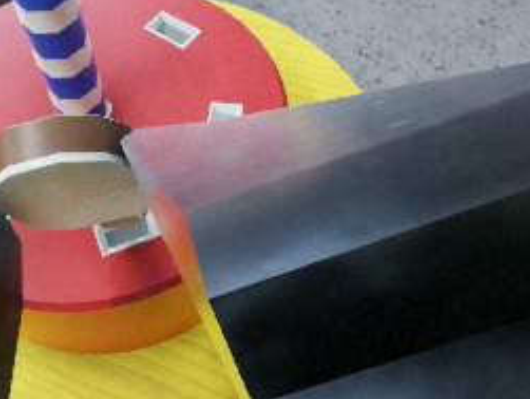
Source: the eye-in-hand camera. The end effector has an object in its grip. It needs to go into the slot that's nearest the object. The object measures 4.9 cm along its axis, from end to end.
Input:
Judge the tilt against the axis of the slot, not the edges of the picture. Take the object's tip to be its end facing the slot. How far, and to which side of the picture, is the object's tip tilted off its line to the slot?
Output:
12.3° to the right
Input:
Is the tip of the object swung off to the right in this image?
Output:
Yes.
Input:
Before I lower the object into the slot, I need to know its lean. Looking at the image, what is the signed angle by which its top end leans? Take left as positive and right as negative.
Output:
12.3°
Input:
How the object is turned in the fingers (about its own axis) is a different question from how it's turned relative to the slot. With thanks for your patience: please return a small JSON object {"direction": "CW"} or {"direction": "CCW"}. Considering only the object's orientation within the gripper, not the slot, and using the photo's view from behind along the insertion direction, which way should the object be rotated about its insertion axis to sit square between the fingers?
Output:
{"direction": "CCW"}
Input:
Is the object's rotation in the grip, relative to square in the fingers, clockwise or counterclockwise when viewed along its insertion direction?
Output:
Clockwise
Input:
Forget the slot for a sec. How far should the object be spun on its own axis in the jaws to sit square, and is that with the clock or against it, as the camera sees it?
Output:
9.7 degrees against the clock
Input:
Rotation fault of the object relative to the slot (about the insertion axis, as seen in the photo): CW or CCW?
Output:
CW
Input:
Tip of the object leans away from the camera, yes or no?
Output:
Yes
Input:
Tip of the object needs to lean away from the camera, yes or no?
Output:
No
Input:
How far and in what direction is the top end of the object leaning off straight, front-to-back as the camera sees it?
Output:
9.1° toward the camera
